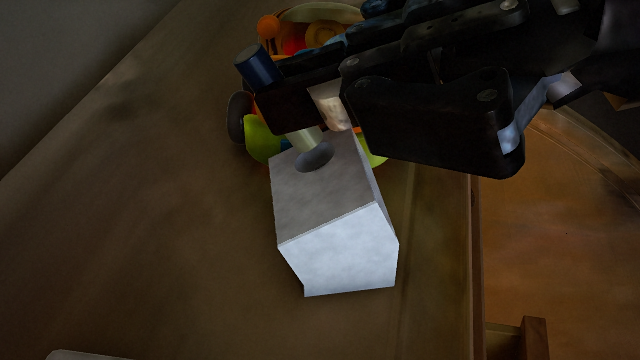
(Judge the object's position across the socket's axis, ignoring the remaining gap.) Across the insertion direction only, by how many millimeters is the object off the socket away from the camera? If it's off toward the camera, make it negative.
+6.9 mm

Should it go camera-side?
Yes.

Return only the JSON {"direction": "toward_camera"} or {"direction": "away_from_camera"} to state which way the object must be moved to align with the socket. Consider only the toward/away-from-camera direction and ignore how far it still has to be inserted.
{"direction": "toward_camera"}

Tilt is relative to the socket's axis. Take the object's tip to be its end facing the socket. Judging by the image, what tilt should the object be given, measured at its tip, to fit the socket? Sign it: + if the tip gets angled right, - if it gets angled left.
-4.8°
